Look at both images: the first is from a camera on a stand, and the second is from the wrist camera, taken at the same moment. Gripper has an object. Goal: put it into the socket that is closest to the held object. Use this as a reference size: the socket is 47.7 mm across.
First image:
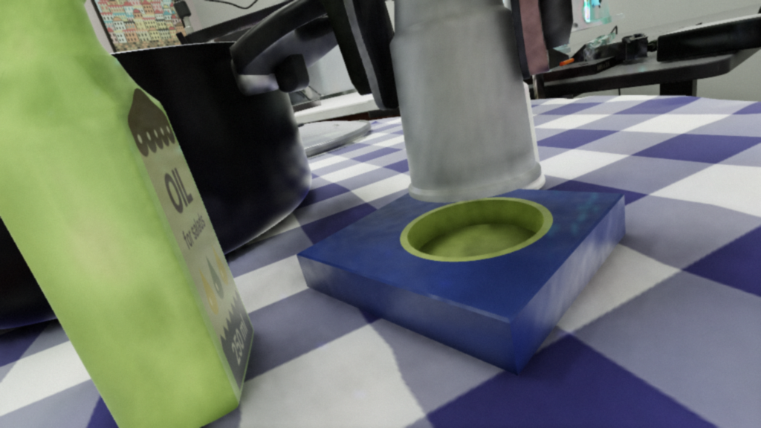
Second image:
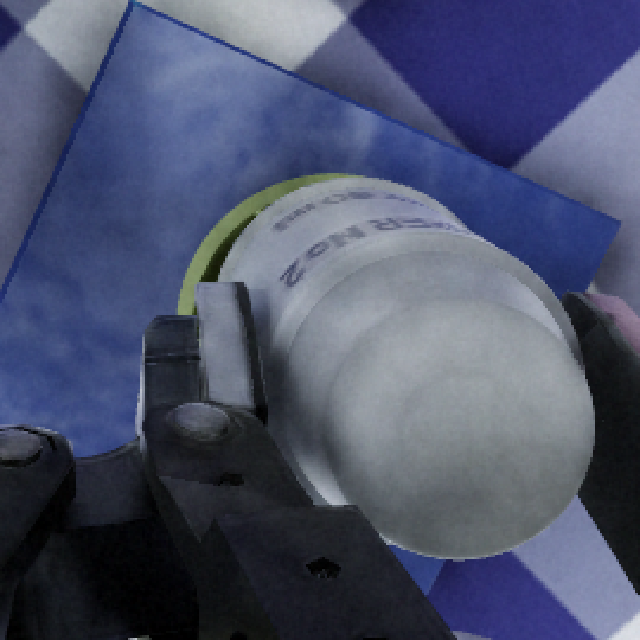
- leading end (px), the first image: [472, 181]
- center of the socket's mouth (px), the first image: [472, 224]
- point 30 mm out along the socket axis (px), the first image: [458, 143]
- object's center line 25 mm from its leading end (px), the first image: [461, 110]
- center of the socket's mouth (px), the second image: [329, 325]
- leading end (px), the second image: [353, 318]
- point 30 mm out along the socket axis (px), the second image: [359, 373]
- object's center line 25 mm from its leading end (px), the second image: [383, 349]
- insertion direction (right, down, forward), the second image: [0.03, -0.15, 0.99]
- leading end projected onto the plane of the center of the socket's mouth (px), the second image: [339, 298]
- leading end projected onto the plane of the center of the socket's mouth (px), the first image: [478, 218]
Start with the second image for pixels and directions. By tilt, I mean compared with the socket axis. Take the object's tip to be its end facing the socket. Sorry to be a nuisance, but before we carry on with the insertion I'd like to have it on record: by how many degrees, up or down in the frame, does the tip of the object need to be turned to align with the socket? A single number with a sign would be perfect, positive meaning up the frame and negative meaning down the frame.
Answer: +3°
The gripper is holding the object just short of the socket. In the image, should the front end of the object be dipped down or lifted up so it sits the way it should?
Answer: up
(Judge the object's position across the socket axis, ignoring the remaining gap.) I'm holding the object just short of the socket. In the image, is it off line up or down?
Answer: up
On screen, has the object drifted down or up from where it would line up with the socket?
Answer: Up
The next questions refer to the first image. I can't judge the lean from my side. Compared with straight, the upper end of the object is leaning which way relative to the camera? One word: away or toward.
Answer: away
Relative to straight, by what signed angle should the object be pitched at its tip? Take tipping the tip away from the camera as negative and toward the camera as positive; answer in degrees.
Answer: -3°
